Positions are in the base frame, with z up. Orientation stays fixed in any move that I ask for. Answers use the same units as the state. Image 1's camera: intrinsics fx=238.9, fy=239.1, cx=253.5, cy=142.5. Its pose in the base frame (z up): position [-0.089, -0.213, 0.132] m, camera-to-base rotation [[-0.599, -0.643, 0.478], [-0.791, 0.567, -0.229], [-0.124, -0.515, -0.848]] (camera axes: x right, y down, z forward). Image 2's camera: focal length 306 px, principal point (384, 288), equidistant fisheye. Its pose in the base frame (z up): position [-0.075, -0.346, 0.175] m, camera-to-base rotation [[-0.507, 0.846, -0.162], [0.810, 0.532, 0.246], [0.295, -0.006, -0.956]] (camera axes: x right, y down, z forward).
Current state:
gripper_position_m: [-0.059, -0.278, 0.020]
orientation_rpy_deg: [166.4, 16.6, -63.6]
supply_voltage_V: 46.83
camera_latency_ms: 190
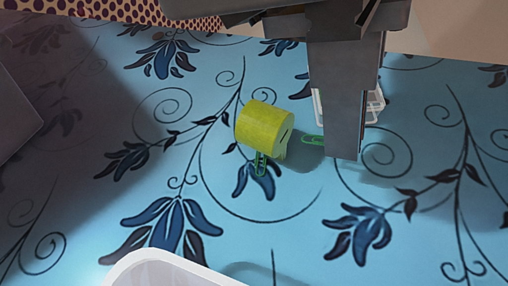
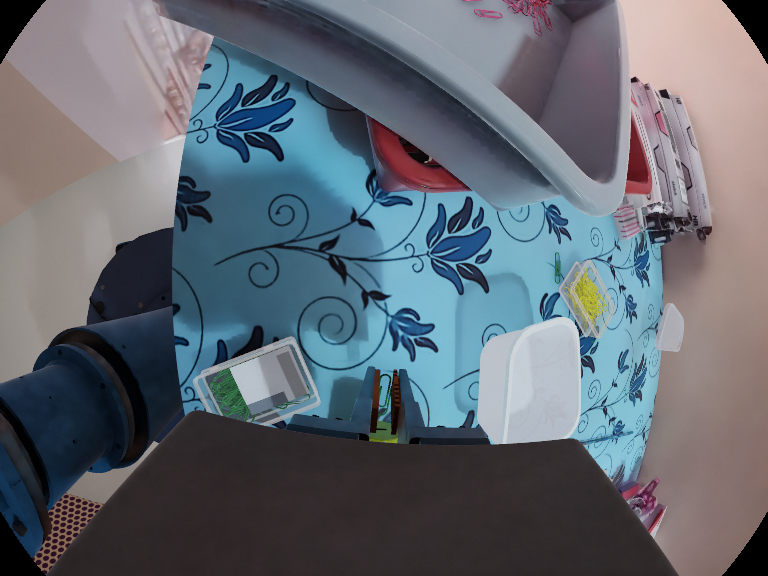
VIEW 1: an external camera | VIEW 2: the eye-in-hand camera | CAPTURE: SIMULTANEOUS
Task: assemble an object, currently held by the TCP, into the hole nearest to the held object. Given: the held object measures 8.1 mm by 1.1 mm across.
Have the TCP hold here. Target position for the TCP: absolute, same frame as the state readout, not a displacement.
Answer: [-0.059, -0.278, 0.020]
